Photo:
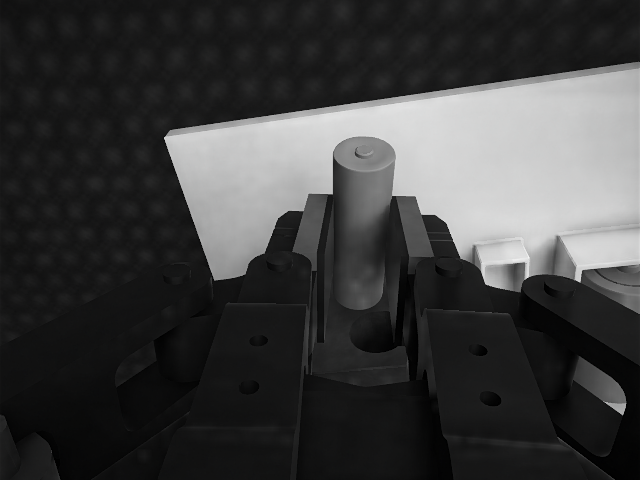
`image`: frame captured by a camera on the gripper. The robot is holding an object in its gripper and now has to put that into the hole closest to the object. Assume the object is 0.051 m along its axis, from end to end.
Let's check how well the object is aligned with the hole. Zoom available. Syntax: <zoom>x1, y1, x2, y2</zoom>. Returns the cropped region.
<zoom>220, 170, 500, 450</zoom>
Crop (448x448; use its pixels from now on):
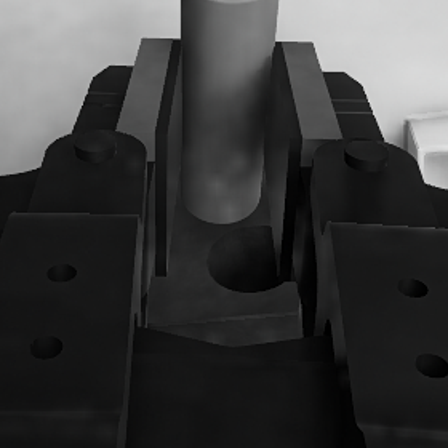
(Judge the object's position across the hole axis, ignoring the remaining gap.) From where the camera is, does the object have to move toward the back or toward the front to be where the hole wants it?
front
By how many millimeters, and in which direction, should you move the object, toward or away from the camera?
7.4 mm toward the camera
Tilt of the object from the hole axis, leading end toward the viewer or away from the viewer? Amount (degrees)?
away, 9.8°
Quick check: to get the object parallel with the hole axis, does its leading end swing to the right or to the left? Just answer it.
right
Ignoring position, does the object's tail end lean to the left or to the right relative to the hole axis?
right
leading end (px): (220, 195)
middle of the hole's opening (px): (253, 257)
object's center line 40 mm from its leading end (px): (228, 25)
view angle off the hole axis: 46.4°
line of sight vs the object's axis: 41.5°
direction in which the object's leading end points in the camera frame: [0.02, 0.73, 0.68]
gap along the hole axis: 10.1 mm
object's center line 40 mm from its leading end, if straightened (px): (187, 7)
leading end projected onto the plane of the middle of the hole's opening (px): (227, 234)
